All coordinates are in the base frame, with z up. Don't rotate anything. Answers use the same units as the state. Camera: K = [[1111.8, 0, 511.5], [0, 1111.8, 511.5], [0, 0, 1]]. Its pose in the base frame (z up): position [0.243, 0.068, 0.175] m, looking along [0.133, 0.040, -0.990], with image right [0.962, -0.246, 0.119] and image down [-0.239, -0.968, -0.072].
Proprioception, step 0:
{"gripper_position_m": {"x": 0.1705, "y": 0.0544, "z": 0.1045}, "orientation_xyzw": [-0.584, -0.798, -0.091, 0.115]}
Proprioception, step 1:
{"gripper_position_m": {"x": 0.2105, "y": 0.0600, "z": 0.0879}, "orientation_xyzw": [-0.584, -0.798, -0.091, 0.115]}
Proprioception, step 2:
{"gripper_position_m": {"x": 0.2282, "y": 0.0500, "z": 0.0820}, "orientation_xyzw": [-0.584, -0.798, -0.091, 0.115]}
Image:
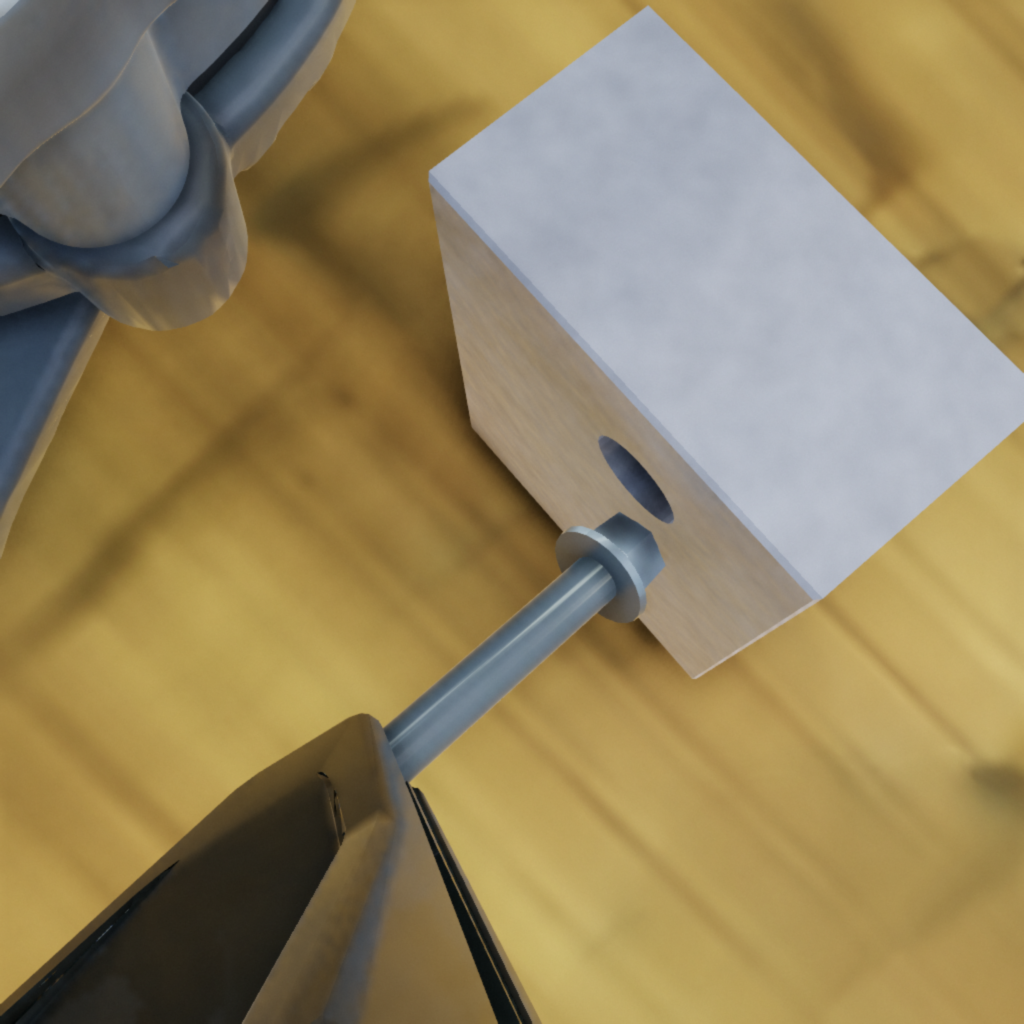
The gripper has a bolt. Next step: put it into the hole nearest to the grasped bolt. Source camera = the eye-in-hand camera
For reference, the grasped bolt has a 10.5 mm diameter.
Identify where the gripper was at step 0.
{"x": 0.1705, "y": 0.0544, "z": 0.1045}

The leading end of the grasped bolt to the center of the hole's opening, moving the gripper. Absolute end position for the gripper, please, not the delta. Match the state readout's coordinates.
{"x": 0.2318, "y": 0.0561, "z": 0.0728}

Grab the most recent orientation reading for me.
[-0.584, -0.798, -0.091, 0.115]
